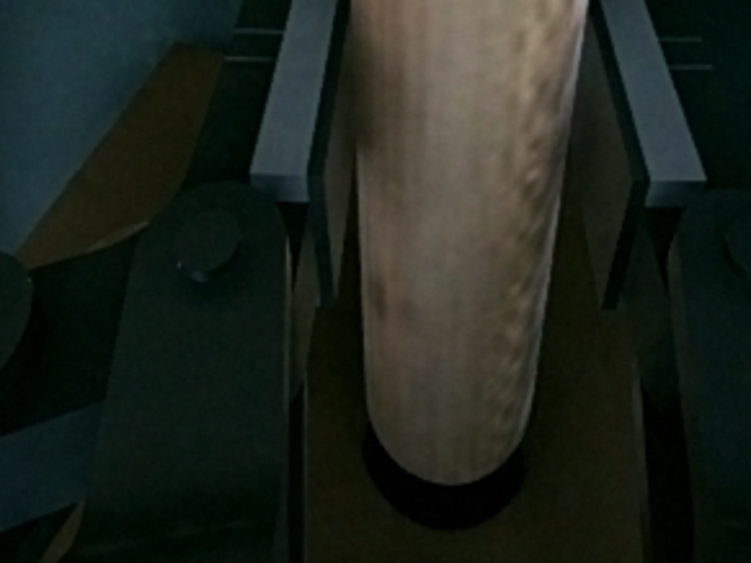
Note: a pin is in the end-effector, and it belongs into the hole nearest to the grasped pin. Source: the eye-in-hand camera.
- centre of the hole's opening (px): (447, 411)
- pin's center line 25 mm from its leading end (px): (453, 294)
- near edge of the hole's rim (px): (435, 529)
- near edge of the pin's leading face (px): (438, 487)
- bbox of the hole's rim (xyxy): [357, 314, 536, 530]
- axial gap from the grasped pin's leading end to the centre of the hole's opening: 0.0015 m
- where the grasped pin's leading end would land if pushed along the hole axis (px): (448, 390)

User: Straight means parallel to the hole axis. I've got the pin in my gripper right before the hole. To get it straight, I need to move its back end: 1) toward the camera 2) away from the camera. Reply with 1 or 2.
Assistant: 1

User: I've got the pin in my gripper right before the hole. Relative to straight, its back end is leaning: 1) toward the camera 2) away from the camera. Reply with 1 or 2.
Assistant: 2

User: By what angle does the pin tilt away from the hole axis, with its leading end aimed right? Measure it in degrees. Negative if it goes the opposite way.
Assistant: 1.5

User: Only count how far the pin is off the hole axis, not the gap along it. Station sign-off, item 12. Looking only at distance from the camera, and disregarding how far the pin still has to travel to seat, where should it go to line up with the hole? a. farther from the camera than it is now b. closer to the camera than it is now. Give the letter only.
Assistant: b

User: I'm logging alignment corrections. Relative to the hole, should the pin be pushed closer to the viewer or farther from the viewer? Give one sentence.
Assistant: It should be pushed closer to the viewer.
